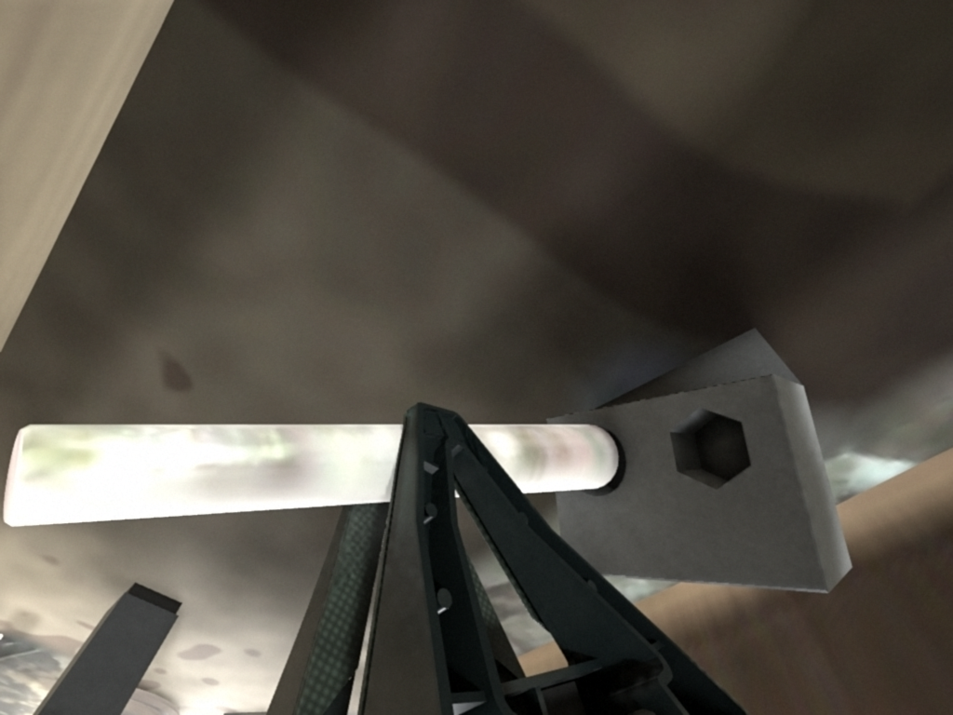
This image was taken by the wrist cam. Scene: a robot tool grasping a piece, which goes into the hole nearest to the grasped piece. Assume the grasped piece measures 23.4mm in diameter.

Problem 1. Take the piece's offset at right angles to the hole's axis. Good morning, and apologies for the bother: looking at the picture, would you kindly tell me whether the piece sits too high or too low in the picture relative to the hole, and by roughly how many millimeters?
Too high, by 1.6 mm
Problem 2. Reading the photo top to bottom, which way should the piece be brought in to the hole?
Toward the bottom
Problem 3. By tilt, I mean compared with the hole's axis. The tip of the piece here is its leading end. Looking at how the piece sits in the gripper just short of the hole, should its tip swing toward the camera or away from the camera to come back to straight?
Its tip should swing 4° toward the camera.
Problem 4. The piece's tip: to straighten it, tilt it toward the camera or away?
Toward, by 4°.
